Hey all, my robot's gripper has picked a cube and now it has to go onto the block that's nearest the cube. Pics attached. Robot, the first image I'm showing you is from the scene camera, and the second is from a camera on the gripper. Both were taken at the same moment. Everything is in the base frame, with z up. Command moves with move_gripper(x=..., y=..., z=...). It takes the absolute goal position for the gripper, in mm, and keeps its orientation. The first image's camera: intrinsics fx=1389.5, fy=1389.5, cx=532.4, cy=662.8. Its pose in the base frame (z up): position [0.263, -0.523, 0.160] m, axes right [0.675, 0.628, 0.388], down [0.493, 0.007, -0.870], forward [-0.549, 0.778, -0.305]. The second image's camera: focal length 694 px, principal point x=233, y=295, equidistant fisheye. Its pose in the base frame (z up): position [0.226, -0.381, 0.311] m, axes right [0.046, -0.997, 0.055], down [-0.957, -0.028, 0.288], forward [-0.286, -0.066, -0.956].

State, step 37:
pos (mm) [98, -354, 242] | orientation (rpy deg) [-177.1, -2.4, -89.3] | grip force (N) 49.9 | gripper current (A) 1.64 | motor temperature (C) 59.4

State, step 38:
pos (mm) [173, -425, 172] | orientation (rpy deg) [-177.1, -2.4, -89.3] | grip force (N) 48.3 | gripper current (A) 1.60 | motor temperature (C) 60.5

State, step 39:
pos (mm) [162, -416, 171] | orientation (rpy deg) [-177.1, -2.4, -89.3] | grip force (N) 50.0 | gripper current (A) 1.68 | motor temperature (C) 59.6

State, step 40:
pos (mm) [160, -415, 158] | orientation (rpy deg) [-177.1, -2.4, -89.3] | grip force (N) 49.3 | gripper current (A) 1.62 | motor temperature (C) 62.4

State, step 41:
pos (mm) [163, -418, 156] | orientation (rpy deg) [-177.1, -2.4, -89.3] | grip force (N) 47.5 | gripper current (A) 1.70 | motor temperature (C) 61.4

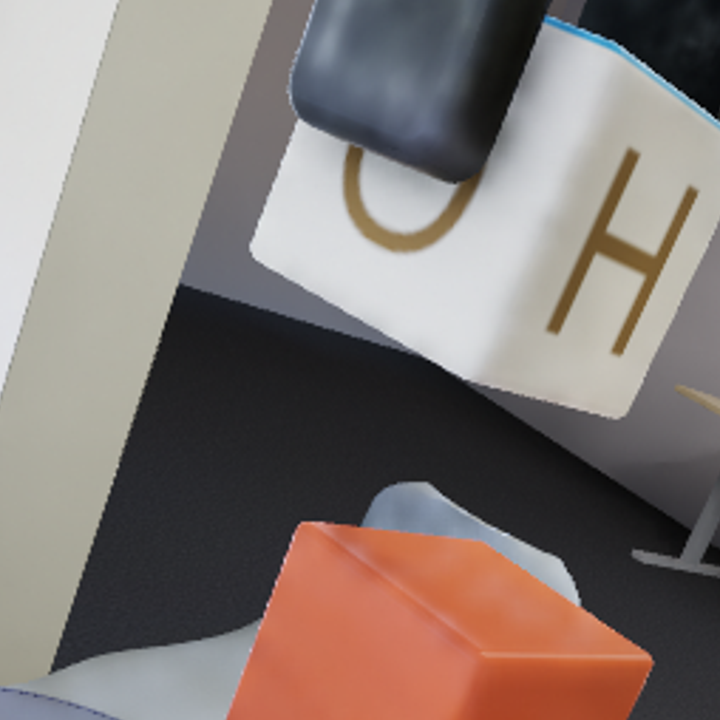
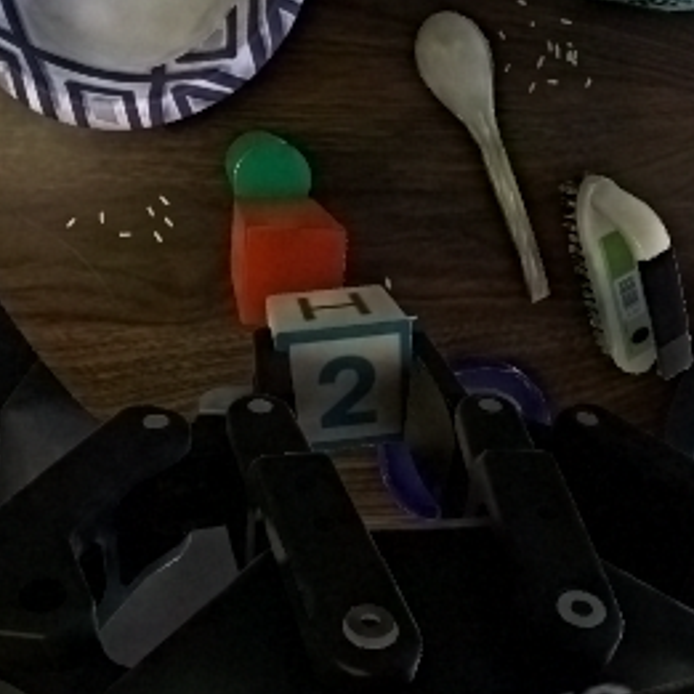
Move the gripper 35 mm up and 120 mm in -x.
move_gripper(x=43, y=-418, z=191)
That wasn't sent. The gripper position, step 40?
[160, -415, 158]
